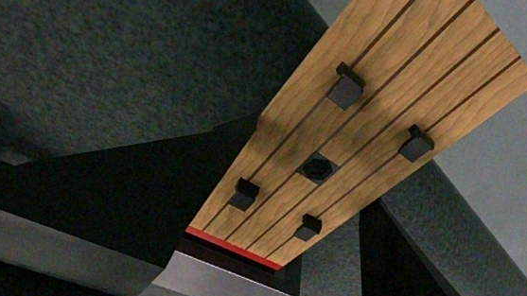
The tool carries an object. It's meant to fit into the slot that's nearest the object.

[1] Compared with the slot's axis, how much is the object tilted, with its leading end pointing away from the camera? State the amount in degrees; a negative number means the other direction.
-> -1
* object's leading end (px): (230, 246)
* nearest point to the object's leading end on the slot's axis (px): (233, 244)
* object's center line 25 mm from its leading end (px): (251, 228)
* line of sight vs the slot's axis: 34 degrees
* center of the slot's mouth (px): (227, 249)
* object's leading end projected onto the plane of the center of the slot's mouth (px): (225, 252)
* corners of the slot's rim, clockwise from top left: (175, 220), (275, 264), (274, 275), (168, 231)
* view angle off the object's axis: 36 degrees
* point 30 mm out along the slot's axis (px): (250, 228)
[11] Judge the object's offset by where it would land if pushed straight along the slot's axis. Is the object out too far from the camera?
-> No
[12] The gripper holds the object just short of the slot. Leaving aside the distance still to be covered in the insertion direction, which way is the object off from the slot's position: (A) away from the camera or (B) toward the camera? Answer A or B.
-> B
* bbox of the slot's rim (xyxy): [168, 220, 275, 275]
